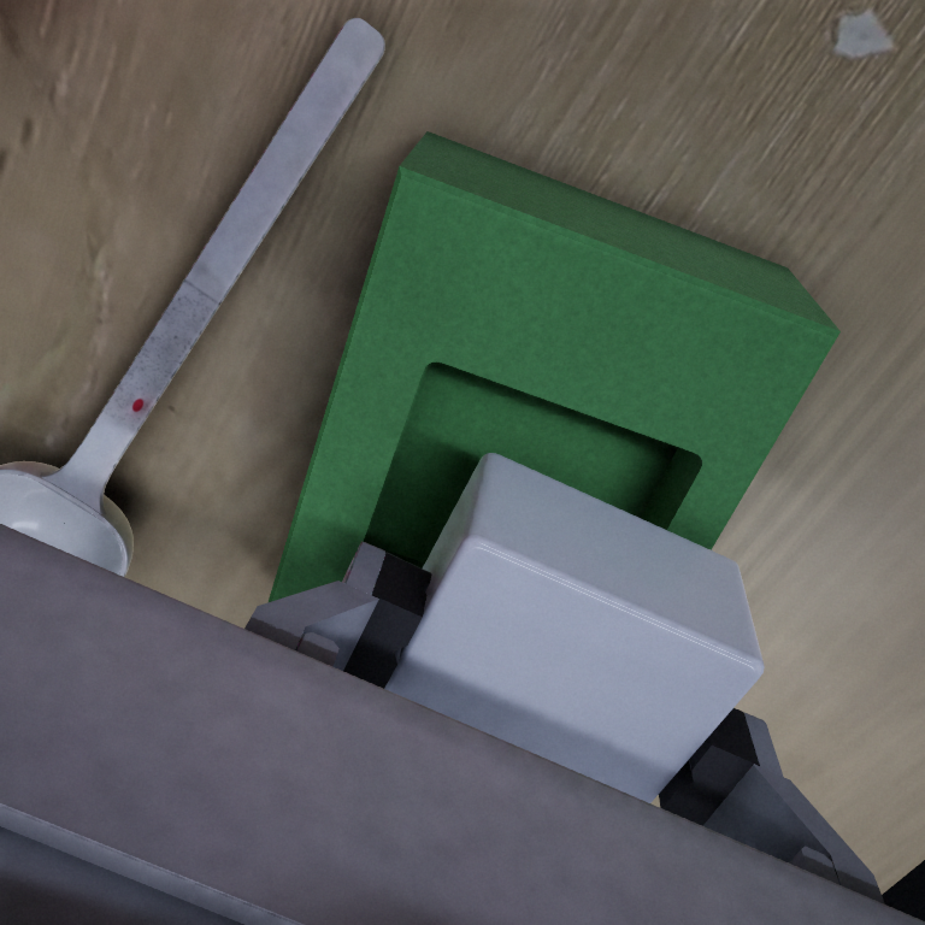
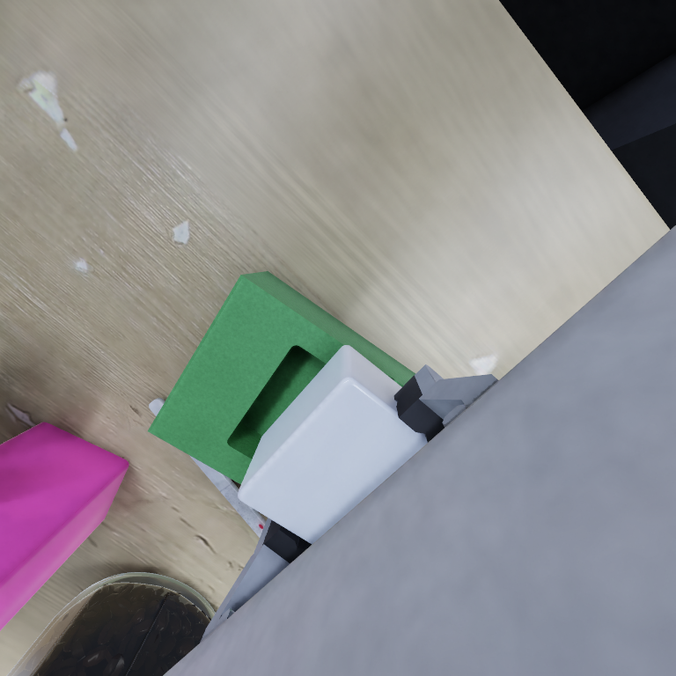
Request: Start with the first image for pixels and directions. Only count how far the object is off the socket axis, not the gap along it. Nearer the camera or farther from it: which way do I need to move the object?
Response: Nearer the camera.

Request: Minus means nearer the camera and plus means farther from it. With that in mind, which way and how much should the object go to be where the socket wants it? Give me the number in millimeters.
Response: -15 mm

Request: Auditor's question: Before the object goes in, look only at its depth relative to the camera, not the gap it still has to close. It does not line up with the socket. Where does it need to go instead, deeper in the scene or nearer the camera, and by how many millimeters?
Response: Nearer the camera, 15 mm

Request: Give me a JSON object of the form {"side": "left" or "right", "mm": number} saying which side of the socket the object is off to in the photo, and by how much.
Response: {"side": "right", "mm": 8}

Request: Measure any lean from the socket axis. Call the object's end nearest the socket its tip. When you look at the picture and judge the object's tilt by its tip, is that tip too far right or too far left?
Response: The tip is too far right.

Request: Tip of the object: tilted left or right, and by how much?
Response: Right by 2°

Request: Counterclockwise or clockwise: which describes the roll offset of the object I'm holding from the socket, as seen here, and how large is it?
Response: Clockwise, 5°.
